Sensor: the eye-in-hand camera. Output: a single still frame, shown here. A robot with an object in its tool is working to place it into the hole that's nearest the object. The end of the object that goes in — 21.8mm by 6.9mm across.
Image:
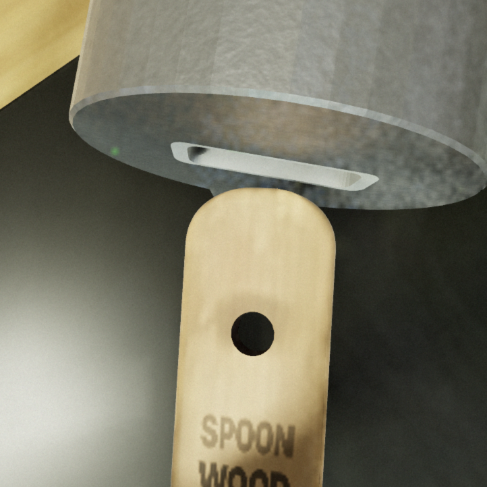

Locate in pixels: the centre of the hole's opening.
[271, 168]

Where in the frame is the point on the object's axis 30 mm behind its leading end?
[251, 394]

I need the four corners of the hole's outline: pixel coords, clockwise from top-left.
[186, 144], [365, 175], [345, 188], [189, 162]

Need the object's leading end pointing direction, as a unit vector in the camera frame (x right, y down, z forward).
[0.06, -1.00, 0.05]

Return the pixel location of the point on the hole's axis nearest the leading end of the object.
[267, 195]

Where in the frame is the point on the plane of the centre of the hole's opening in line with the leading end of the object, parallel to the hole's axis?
[268, 161]

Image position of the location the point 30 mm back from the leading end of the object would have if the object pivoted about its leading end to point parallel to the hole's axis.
[230, 392]

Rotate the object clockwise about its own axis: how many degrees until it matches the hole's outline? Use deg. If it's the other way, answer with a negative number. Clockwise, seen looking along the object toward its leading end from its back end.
12

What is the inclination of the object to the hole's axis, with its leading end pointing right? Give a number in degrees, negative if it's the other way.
-6

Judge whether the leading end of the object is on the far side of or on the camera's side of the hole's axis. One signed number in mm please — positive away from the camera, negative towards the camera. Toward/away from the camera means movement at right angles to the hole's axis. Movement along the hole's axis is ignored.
-4
